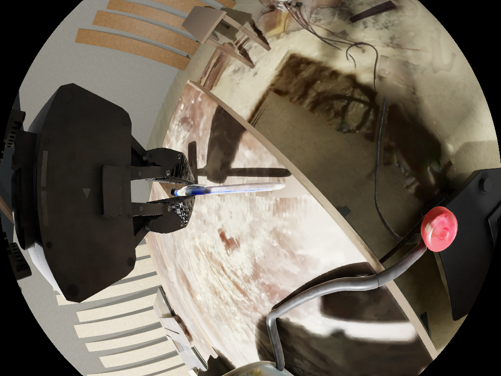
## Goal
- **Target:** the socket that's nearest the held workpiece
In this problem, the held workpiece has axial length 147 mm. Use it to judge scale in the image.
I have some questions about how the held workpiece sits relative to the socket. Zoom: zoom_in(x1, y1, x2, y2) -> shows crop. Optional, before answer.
zoom_in(120, 150, 220, 250)
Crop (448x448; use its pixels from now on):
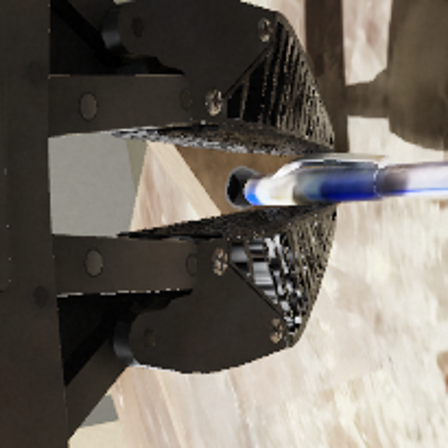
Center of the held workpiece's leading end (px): (254,189)
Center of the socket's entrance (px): (244,188)
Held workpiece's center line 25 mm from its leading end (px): (302,186)
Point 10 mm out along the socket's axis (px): (257,188)
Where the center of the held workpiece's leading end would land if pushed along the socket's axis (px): (252,189)
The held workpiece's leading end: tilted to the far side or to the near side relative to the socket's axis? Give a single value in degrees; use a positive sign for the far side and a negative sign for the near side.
-9
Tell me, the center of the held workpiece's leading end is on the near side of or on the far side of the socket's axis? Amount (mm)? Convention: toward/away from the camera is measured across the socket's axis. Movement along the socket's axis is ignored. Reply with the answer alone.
2 mm to the far side
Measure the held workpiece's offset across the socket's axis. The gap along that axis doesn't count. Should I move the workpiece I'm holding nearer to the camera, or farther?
I should move it nearer.
